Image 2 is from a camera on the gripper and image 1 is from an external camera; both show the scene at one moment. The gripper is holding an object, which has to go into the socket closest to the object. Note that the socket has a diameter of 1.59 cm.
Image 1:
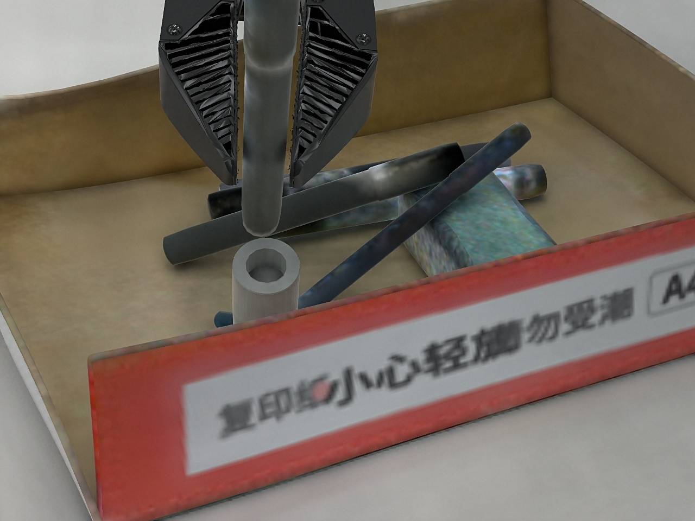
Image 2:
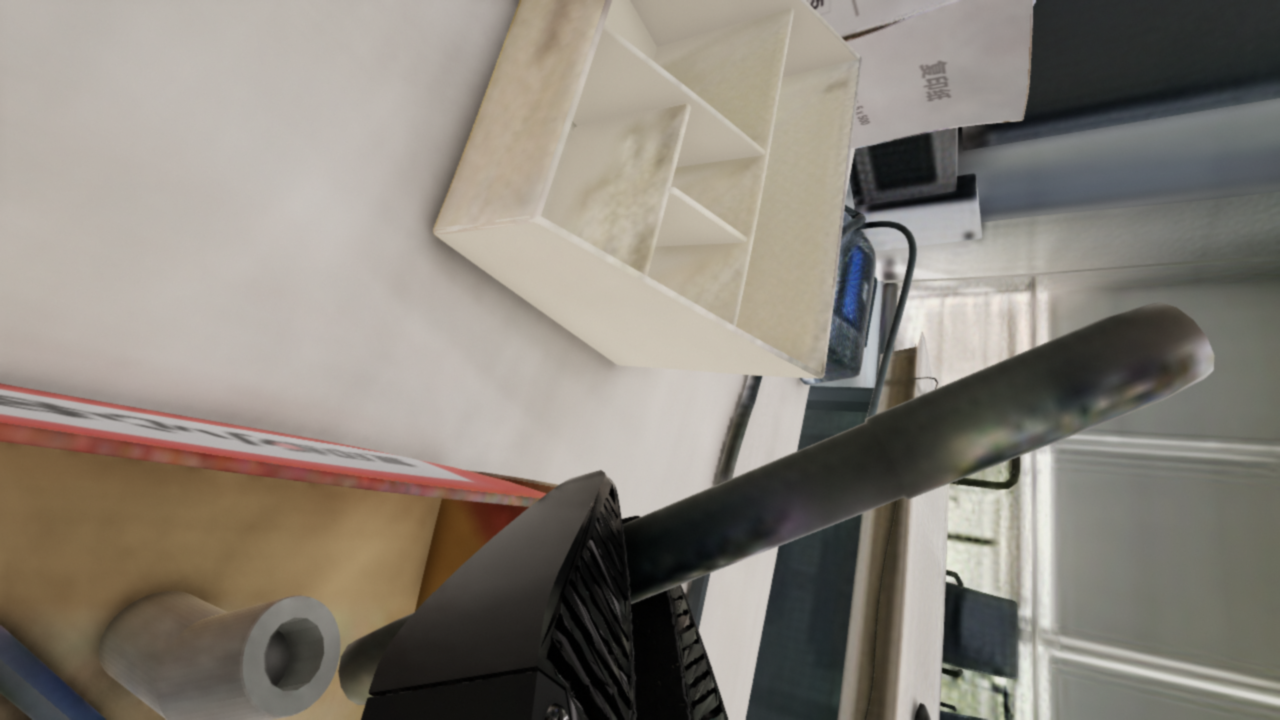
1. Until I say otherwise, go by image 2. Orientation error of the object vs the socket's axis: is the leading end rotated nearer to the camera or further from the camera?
Nearer
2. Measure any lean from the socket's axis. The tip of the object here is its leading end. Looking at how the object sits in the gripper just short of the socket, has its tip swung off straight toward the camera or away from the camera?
Its tip has swung 3° toward the camera.
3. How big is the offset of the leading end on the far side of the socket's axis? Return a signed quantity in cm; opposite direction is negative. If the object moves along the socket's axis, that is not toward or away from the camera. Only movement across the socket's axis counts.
0.0
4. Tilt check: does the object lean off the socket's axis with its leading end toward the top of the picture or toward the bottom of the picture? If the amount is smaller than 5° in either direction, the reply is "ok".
Down
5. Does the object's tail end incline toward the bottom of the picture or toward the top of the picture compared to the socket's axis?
Up
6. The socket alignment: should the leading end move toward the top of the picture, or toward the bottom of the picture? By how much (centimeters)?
Up, 0.7 cm
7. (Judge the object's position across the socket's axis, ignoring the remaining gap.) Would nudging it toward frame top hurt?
No
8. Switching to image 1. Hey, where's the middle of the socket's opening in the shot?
(266, 265)
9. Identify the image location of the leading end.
(260, 222)
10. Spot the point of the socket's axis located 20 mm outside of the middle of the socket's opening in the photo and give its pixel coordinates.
(267, 235)
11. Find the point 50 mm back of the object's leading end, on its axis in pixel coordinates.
(263, 159)
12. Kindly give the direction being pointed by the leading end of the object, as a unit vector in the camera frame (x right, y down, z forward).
[-0.07, 0.41, 0.91]
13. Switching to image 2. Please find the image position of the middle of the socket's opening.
(295, 653)
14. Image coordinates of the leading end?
(357, 673)
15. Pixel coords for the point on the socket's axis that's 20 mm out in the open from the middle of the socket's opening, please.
(360, 639)
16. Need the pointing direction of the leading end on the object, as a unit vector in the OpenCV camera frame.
[-0.89, 0.42, 0.18]
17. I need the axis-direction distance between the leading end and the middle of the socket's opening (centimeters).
2.0 cm
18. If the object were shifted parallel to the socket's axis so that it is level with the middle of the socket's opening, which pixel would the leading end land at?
(292, 685)
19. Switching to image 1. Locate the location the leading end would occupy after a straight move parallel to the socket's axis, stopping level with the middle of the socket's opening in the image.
(259, 251)
